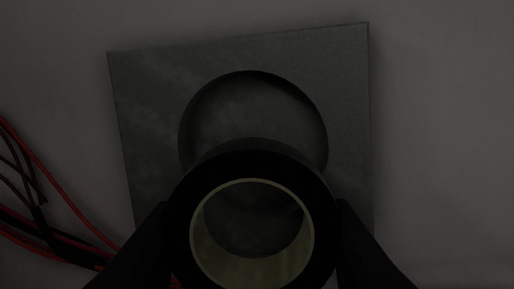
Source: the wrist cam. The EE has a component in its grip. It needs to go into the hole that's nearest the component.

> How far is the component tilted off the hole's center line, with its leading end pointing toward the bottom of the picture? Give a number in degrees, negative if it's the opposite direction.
1
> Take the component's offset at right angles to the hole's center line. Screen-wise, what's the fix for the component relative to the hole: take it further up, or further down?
Take it further up on the screen.
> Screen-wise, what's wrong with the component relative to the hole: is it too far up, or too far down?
It's too far down on the screen.
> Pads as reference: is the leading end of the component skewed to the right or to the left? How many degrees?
0°
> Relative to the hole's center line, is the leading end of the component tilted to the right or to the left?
Left
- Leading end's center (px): (253, 212)
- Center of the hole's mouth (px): (249, 149)
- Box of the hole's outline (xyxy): [177, 70, 328, 221]
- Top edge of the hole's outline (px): (249, 70)
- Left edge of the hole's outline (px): (177, 145)
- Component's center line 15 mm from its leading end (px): (252, 230)
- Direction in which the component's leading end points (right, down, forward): [0.02, -0.20, 0.98]
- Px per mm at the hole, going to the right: 2.5
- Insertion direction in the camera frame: [0.21, -0.21, 0.95]
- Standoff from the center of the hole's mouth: 0.0125 m
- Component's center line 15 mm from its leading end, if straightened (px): (243, 230)
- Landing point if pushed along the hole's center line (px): (260, 200)
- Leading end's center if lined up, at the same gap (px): (241, 157)
